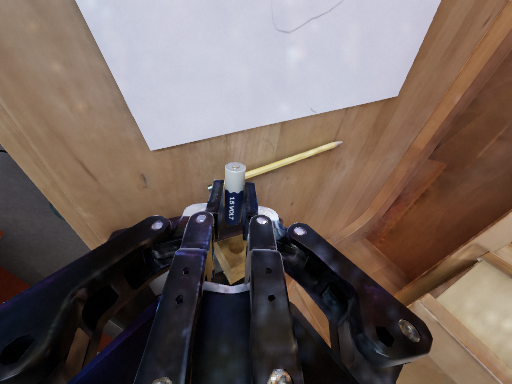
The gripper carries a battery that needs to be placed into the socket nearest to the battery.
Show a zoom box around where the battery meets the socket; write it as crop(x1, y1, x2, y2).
crop(160, 160, 290, 290)
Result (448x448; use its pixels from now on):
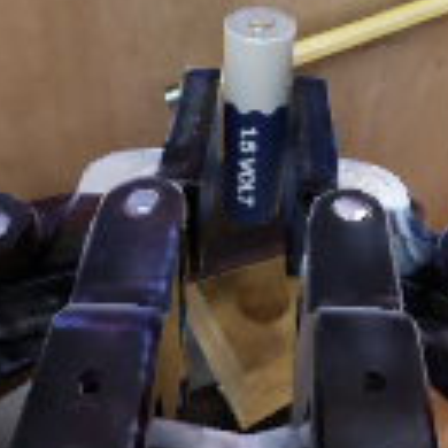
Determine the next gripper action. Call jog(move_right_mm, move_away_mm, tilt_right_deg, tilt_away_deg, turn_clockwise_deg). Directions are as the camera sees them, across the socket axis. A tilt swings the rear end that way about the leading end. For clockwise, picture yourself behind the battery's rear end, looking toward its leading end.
jog(5.0, -0.5, 0, -2, 0)
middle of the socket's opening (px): (264, 300)
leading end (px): (251, 204)
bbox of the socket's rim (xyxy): [237, 278, 290, 323]
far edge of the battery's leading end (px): (252, 184)
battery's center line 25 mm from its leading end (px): (255, 122)
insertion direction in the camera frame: [-0.11, 0.79, 0.60]
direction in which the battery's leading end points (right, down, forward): [-0.11, 0.81, 0.57]
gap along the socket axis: 38.2 mm
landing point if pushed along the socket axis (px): (246, 298)
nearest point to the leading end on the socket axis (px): (271, 206)
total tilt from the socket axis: 2°
